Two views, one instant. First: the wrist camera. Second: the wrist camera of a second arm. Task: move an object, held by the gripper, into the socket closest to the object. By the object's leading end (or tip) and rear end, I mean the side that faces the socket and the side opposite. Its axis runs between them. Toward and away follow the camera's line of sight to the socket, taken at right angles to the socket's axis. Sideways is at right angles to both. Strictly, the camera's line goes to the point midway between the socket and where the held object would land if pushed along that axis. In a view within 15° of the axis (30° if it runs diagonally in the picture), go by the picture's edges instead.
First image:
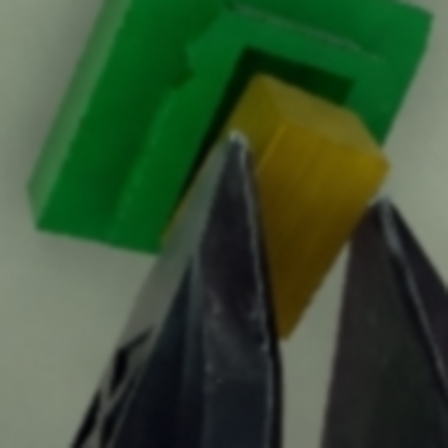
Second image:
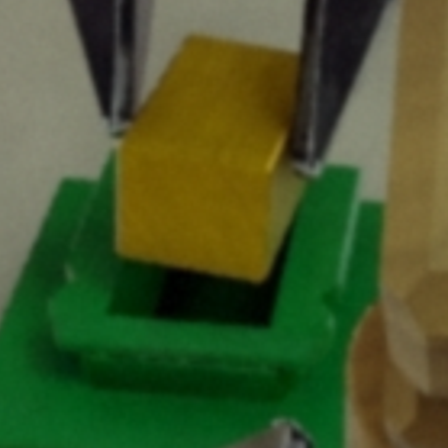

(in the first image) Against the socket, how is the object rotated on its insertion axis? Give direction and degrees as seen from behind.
Clockwise 5°
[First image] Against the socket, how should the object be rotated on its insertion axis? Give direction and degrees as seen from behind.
Anticlockwise 5°
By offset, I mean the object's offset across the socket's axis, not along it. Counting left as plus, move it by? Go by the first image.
-2 mm
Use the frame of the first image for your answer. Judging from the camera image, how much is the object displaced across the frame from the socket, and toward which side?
2 mm toward the left
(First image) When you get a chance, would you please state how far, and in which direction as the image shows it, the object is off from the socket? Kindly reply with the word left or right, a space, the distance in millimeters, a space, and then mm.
left 2 mm
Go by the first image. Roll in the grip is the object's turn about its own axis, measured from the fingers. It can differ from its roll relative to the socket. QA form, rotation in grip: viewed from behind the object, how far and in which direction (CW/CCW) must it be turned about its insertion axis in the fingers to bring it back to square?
8° CCW
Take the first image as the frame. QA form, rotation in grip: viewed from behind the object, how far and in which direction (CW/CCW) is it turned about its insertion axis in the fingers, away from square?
8° CW
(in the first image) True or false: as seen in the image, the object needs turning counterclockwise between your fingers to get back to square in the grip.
True
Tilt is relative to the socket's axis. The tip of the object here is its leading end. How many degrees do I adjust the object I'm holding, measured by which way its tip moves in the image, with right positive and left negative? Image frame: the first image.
-6°
